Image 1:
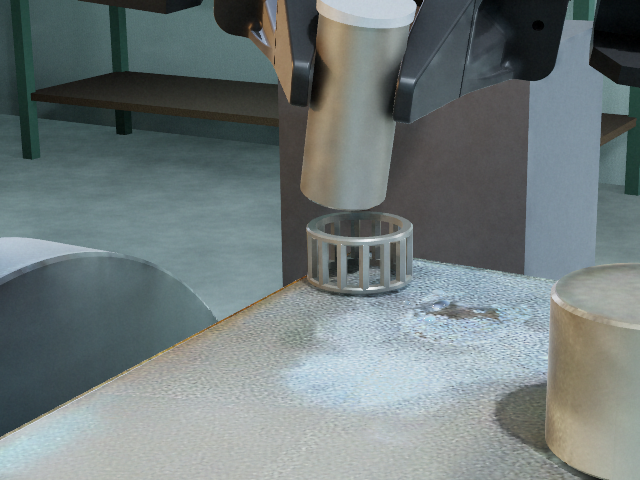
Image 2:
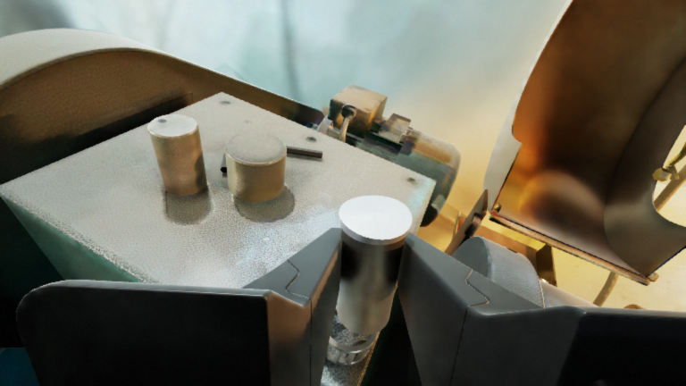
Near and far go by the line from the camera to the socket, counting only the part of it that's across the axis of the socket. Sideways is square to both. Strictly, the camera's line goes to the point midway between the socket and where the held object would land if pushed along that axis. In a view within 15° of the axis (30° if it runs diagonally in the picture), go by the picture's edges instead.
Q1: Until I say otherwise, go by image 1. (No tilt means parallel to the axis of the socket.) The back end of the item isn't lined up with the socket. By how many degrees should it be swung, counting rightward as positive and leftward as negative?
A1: -7°
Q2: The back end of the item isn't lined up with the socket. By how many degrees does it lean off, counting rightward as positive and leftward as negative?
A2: +7°
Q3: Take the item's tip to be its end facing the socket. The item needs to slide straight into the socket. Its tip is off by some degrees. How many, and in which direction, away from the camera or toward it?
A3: 10 degrees, away from the camera.
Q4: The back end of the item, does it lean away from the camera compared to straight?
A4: No
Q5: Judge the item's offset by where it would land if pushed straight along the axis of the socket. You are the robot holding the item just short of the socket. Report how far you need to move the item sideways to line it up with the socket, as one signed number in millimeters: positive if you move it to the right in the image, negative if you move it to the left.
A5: +3.9 mm
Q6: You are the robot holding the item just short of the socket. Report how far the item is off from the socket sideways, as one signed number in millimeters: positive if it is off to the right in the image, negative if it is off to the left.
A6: -3.9 mm
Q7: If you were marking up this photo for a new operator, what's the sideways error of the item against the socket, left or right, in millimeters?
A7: Left, 3.9 mm
